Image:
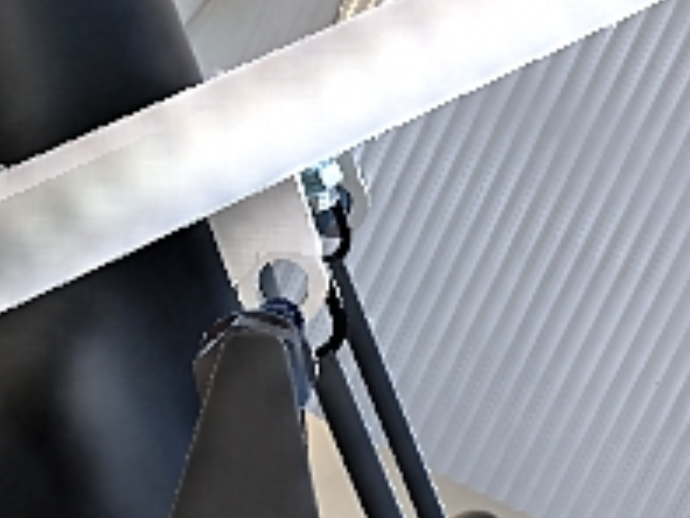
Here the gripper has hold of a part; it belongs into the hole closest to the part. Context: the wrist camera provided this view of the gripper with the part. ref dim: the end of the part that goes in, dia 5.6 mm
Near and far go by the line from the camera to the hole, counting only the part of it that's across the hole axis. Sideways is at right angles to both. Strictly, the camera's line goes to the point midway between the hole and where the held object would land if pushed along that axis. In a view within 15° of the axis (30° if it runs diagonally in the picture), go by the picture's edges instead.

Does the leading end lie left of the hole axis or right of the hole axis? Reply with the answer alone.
right
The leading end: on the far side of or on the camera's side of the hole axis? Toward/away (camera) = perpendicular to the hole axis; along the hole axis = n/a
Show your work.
Leading end at [279, 323], hole at [281, 285]
Gap along the axis ≈ 27.1 mm
Pushed straight in, it lands at [305, 266]
Its miss has a component of 27.5 px towards the camera
Scale that way ≈ 7.3 px/mm
Offset = 27.5 / 7.3 = 3.8 mm
Final answer: camera's side
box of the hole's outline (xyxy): [255, 259, 308, 311]
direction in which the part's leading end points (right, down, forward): [0.04, -0.05, 1.00]
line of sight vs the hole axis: 16 deg
